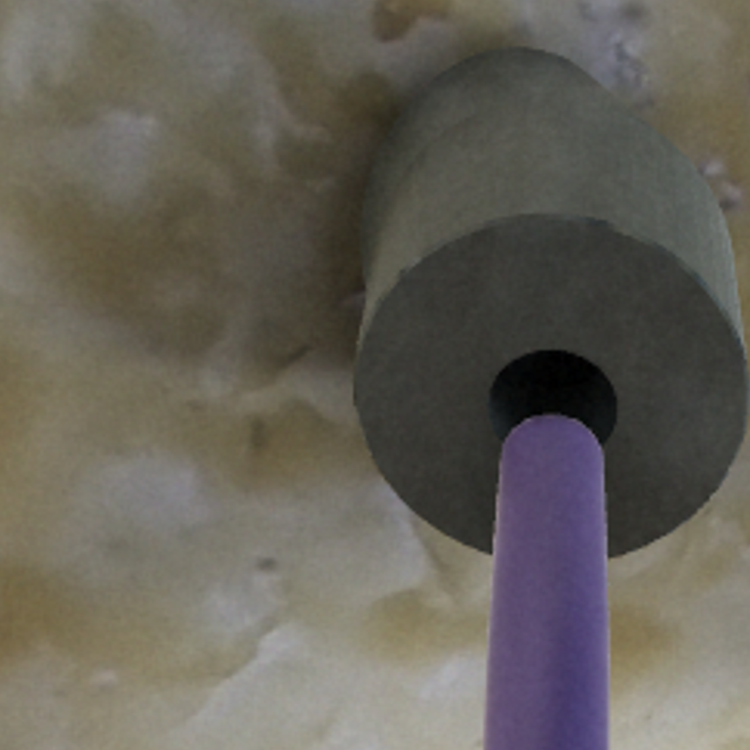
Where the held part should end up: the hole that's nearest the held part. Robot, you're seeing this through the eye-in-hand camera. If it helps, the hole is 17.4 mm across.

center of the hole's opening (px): [552, 409]
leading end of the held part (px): [552, 429]
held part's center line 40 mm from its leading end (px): [547, 702]
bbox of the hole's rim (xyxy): [487, 349, 617, 464]
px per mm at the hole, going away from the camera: 6.6
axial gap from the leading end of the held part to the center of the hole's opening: 11.8 mm
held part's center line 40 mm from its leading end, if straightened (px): [547, 638]
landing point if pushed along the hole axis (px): [554, 379]
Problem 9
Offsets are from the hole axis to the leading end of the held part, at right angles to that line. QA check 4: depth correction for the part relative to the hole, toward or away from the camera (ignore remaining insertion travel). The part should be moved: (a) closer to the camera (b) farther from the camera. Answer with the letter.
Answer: b
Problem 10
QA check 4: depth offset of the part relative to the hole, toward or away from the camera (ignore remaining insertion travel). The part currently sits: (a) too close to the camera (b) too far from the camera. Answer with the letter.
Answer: a
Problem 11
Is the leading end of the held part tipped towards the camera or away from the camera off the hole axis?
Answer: towards
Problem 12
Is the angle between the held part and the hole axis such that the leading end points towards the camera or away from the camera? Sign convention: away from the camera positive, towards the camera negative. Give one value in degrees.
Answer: -16
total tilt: 16°
